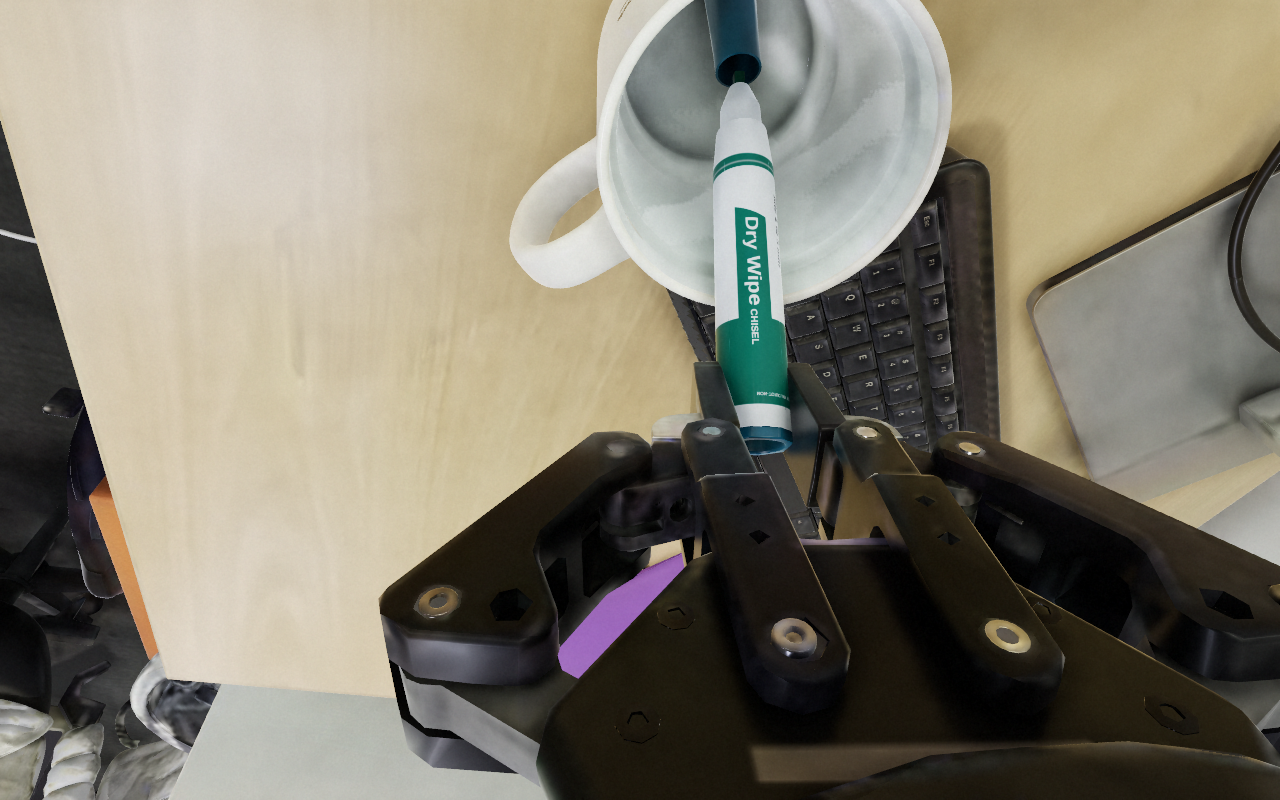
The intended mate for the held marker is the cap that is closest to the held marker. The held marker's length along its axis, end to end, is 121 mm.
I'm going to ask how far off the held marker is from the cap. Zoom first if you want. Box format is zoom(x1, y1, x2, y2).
zoom(670, 30, 780, 140)
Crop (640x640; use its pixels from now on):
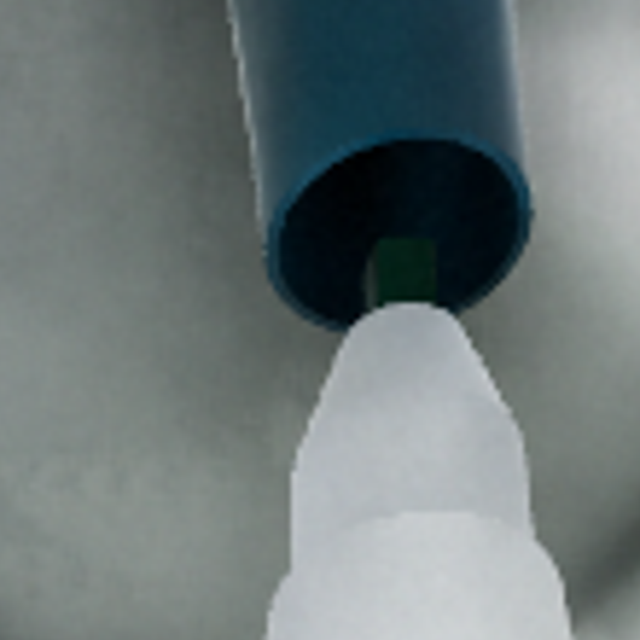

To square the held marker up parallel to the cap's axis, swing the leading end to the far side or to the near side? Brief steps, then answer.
Leading end at [395, 248]
20 mm back along its center line: [408, 553]
If it were straight, that would be at [430, 557]
The difference has a component of 7.1 px to the near side
At about 12.97 px/mm, that's 7.1 / 12.97 = 0.5 mm
Its rear end leans asin(0.5 / 20) = 1° that way, so its leading end points to the far side
Answer: near side

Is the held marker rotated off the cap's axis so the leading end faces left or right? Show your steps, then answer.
Leading end at [395, 248]
20 mm back along its center line: [408, 553]
If it were straight, that would be at [430, 557]
The difference has a component of 21.1 px left
At about 19.6 px/mm, that's 21.1 / 19.6 = 1.1 mm
Its rear end leans asin(1.1 / 20) = 3° that way, so its leading end points right
Answer: right

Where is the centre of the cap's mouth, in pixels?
[398, 235]

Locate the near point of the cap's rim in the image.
[387, 141]

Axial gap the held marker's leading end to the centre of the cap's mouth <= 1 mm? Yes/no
yes

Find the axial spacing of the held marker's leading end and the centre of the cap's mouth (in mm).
0.7 mm

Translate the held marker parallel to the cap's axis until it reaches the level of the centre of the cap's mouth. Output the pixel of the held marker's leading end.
[394, 238]

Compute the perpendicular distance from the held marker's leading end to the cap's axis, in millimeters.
0.3 mm
